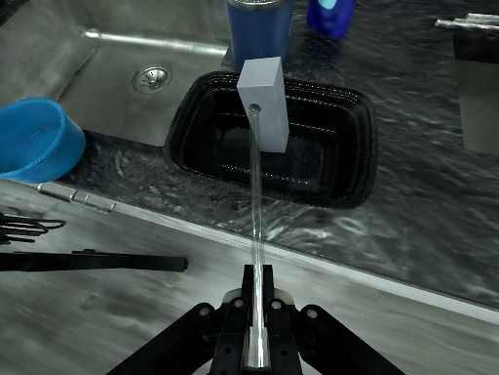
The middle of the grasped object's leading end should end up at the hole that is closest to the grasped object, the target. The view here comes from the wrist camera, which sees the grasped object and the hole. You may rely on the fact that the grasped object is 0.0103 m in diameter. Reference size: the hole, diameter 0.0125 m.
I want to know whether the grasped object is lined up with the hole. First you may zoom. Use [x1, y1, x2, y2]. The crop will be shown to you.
[210, 70, 310, 170]
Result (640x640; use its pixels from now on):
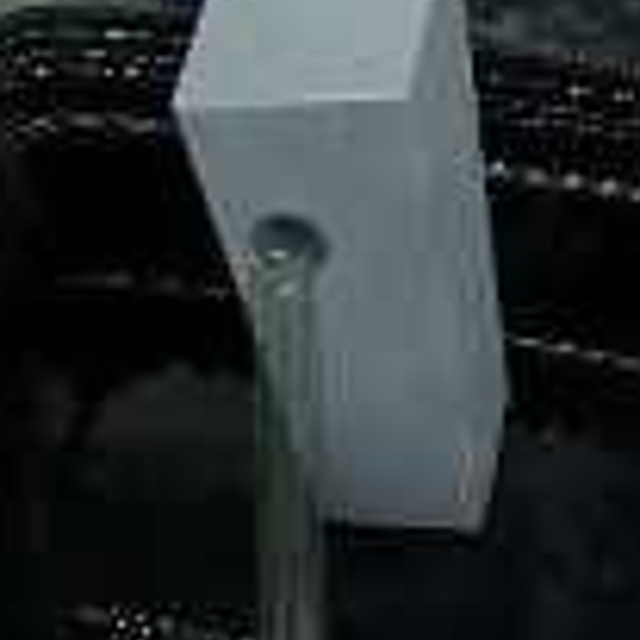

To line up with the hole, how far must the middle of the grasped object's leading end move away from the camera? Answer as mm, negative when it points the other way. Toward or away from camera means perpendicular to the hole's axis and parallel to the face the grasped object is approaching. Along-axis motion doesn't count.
-1

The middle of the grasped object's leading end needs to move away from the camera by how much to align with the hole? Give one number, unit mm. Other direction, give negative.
-1

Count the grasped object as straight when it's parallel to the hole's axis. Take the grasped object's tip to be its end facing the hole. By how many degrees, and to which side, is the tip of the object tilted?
14° to the left

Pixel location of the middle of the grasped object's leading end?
(283, 268)

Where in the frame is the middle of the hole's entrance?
(289, 245)

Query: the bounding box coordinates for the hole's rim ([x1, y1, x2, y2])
[250, 214, 328, 275]

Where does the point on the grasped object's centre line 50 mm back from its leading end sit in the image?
(291, 566)

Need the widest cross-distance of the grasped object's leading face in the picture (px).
67 px

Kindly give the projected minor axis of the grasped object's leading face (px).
44 px

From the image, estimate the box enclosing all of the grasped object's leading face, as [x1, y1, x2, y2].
[250, 246, 316, 290]

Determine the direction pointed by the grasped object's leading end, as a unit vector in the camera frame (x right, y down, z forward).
[-0.02, -0.96, 0.29]

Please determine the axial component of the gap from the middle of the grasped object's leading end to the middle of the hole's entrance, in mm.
4 mm

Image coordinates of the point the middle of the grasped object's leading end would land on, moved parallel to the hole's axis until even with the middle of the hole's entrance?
(288, 249)

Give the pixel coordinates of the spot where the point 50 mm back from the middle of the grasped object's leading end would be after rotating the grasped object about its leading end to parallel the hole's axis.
(206, 549)

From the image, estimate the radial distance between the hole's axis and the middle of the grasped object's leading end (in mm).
1 mm
